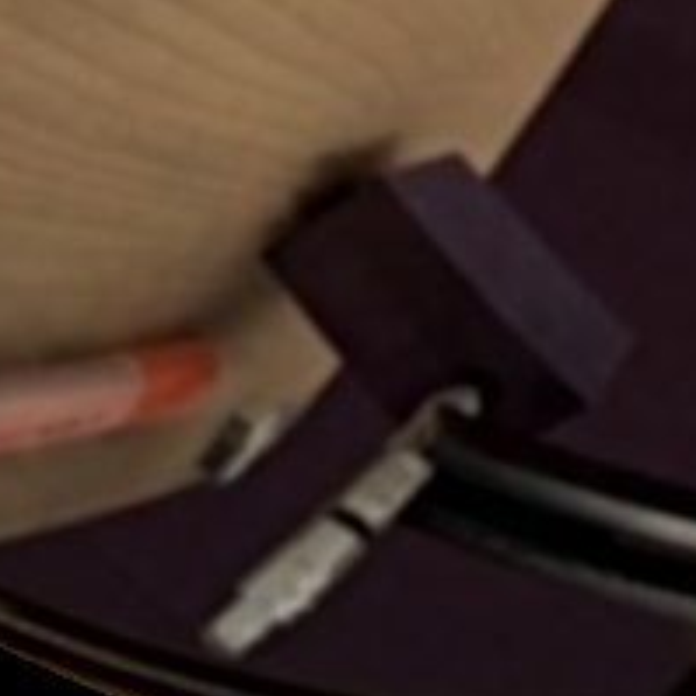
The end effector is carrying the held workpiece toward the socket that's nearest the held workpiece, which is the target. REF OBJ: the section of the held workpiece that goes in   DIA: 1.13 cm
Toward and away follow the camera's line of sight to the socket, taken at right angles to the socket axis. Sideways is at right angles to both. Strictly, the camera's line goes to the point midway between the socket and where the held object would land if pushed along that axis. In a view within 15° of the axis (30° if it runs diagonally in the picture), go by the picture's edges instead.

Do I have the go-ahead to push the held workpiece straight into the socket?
No. Tilt the held workpiece's tail end 2° to the left and 5° away from the viewer, pivoting on its leading end. Then push it straight in.
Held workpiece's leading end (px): (470, 390)
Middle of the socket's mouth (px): (474, 389)
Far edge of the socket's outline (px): (460, 402)
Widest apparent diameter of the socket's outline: 50 px
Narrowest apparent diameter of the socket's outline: 38 px
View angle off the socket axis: 29°
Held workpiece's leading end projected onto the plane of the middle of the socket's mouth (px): (473, 388)
